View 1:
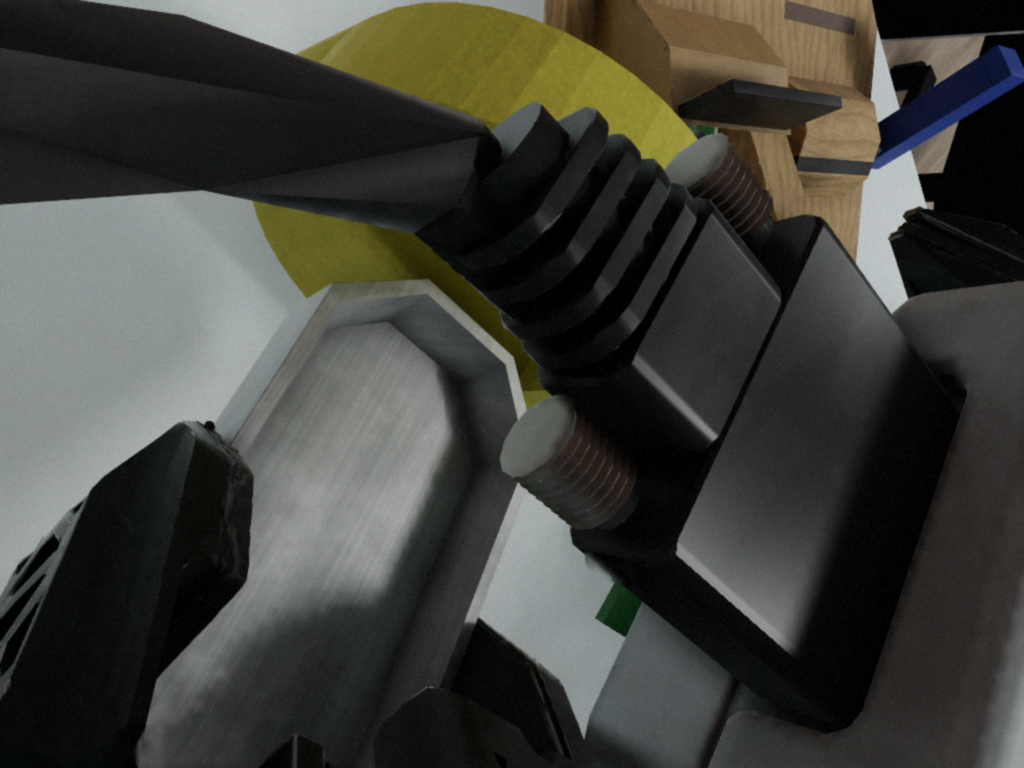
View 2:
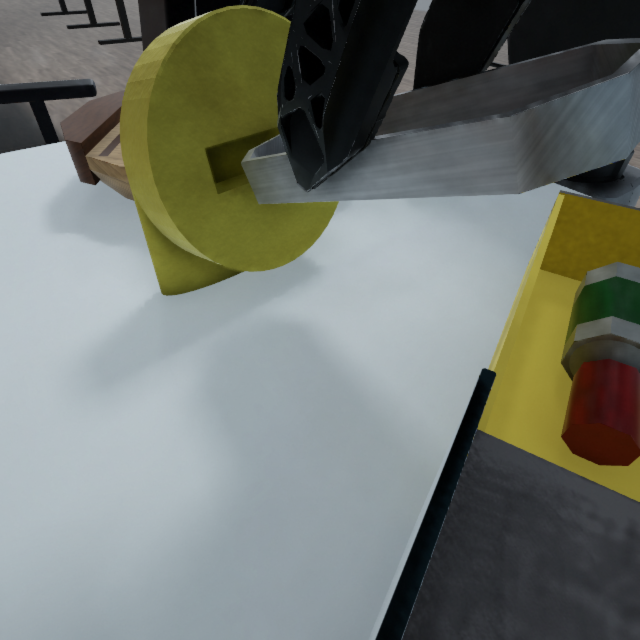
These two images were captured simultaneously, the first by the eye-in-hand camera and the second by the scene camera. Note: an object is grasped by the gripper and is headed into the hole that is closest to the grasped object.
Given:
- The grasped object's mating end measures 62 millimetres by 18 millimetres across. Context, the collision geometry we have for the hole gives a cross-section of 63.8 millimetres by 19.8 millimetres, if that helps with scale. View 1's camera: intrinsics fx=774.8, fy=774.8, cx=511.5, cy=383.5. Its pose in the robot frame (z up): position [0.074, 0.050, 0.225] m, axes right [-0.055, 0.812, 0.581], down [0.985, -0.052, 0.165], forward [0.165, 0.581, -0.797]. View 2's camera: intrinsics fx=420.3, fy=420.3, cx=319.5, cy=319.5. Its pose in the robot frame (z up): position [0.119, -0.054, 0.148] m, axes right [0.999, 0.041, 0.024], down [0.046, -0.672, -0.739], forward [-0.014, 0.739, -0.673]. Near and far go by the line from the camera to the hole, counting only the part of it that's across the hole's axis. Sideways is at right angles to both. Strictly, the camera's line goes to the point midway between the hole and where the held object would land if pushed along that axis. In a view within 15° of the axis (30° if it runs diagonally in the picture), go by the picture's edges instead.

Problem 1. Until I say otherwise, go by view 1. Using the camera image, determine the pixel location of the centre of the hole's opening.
(463, 306)

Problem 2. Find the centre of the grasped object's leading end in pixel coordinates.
(449, 329)

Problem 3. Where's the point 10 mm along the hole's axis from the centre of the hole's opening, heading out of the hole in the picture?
(443, 338)

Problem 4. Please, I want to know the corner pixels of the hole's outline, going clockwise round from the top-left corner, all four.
(347, 212), (401, 194), (566, 389), (510, 391)

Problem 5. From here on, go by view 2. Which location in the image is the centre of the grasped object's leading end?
(278, 157)

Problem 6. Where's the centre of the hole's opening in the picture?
(267, 153)

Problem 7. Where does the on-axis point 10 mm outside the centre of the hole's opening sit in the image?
(280, 154)

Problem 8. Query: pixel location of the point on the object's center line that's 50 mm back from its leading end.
(355, 145)

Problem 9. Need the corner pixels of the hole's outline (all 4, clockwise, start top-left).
(204, 148), (311, 116), (317, 157), (217, 194)

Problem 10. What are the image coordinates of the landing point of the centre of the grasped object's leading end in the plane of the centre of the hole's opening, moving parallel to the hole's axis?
(270, 157)

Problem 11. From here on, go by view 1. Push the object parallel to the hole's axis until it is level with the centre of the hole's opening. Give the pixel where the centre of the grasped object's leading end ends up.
(460, 311)

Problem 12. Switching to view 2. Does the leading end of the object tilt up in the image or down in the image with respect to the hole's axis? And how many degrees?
Down, 7 deg

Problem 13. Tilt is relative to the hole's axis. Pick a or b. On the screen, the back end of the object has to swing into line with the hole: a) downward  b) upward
a

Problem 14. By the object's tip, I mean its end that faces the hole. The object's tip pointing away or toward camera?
away

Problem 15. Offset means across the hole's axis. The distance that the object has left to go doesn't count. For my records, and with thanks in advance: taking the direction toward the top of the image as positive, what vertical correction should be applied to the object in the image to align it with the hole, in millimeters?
+2 mm

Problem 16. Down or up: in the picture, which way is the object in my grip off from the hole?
down

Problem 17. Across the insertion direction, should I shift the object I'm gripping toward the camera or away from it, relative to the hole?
I should shift it toward the camera.

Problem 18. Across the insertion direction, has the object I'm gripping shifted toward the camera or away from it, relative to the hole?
It has shifted away from the camera.

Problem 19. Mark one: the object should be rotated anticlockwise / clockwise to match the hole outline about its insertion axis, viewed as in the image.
clockwise

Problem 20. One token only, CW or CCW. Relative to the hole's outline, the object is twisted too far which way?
CCW

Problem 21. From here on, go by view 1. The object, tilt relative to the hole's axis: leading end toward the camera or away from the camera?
Away
